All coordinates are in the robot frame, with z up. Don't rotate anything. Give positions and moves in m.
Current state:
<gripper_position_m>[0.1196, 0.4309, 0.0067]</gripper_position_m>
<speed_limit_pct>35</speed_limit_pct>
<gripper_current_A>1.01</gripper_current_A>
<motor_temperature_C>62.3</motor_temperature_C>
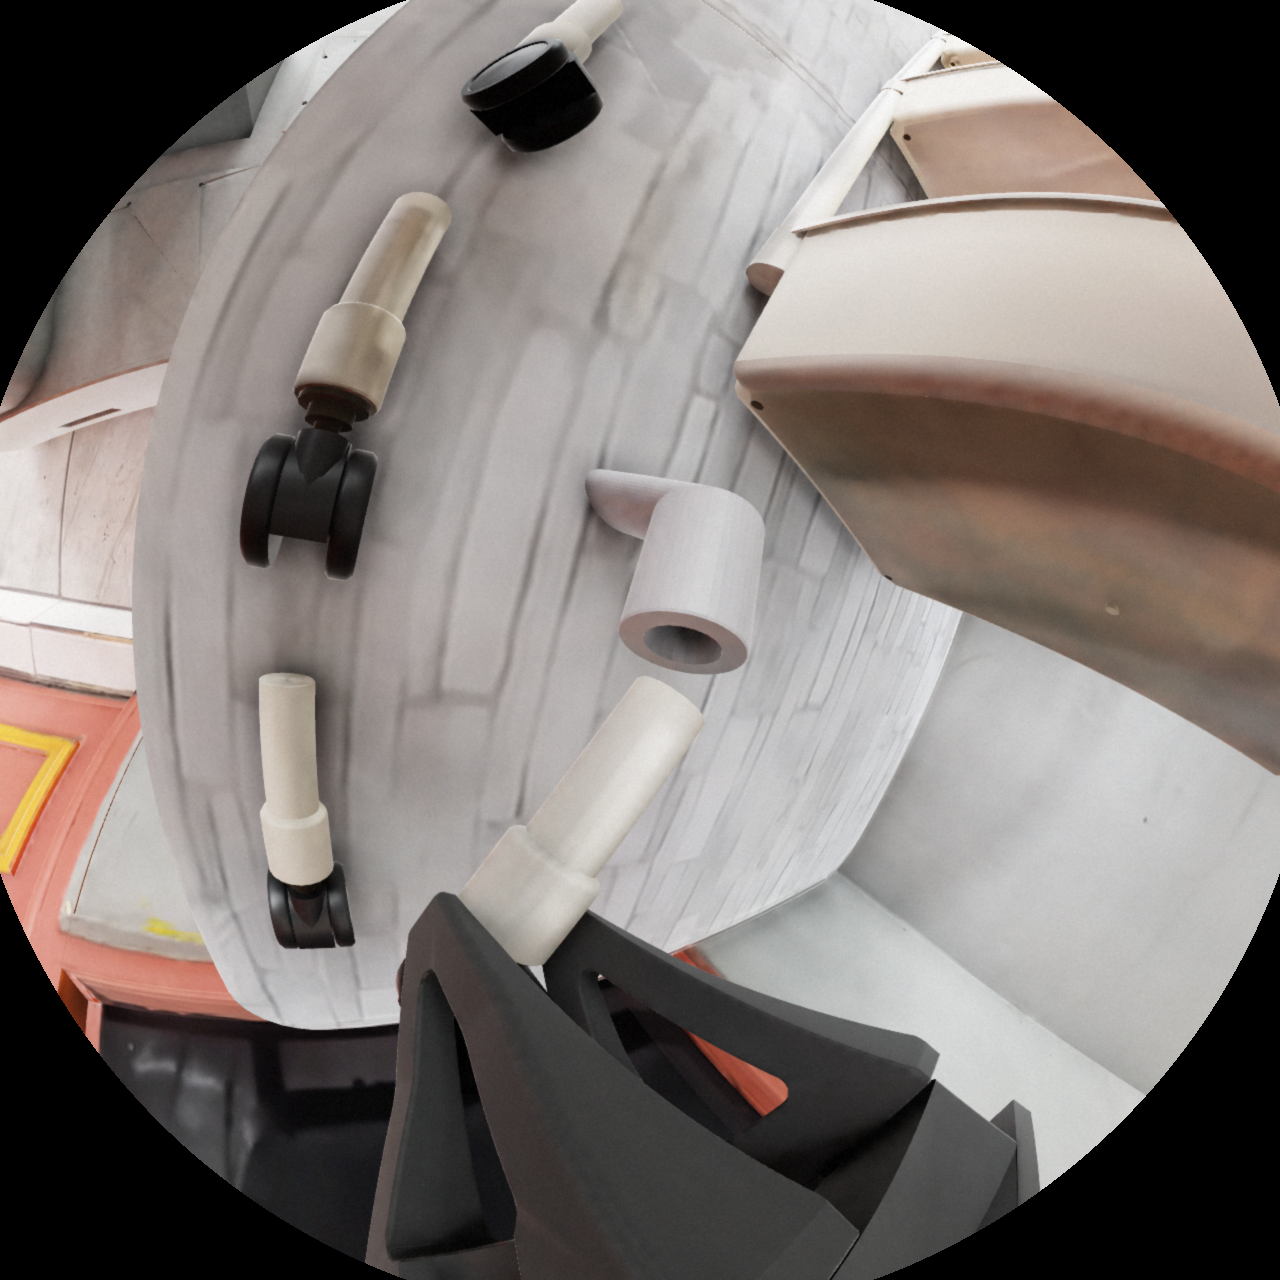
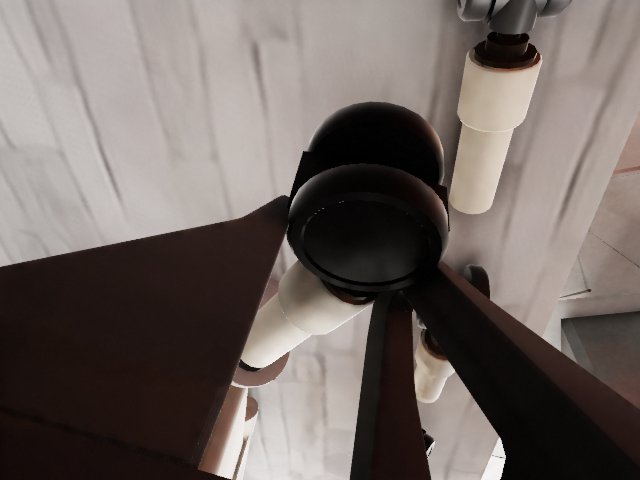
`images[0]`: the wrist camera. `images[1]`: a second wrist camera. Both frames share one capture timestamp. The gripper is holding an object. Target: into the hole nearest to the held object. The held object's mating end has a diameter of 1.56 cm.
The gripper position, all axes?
[0.1196, 0.4309, 0.0067]
